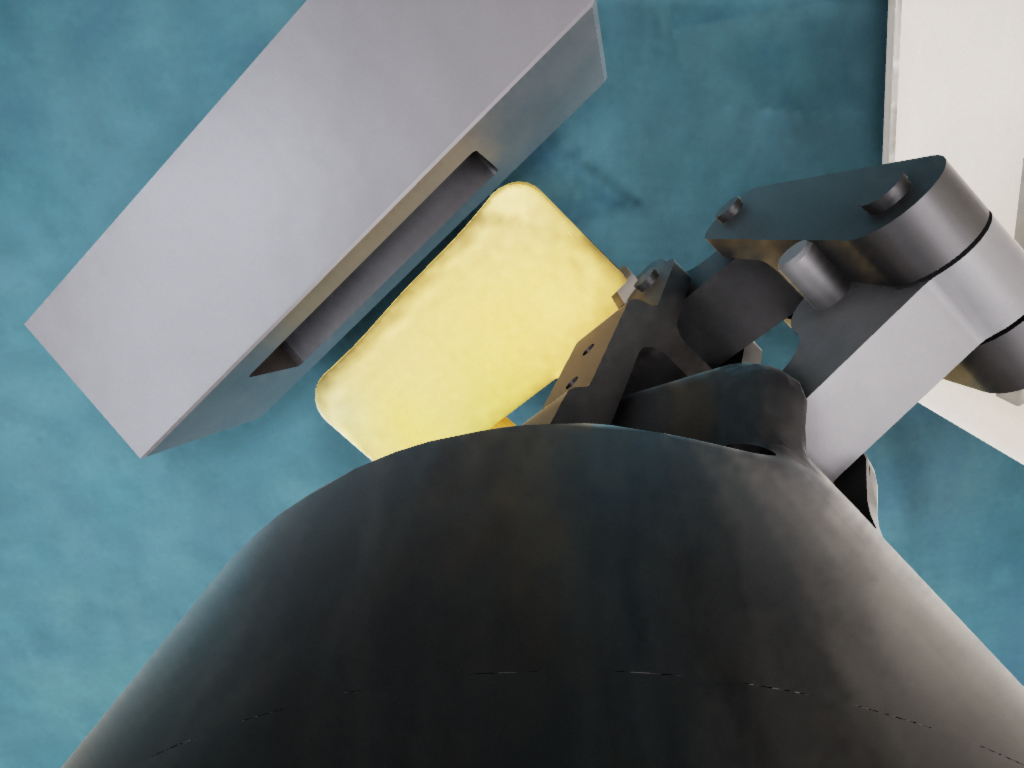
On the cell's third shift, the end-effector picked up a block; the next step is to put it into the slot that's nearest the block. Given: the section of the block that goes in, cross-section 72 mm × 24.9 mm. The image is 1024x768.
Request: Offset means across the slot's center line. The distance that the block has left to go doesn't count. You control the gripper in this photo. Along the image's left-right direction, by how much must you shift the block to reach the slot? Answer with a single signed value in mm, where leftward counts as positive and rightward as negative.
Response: +4.3 mm

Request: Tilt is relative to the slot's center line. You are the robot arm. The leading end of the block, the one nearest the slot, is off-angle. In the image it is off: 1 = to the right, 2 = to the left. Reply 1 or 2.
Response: 2

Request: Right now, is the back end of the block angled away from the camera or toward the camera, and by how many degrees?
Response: Away from the camera, 11 degrees

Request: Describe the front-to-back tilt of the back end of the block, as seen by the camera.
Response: Leaning away from the camera

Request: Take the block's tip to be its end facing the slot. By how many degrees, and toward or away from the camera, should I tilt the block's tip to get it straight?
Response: 11 degrees, away from the camera.
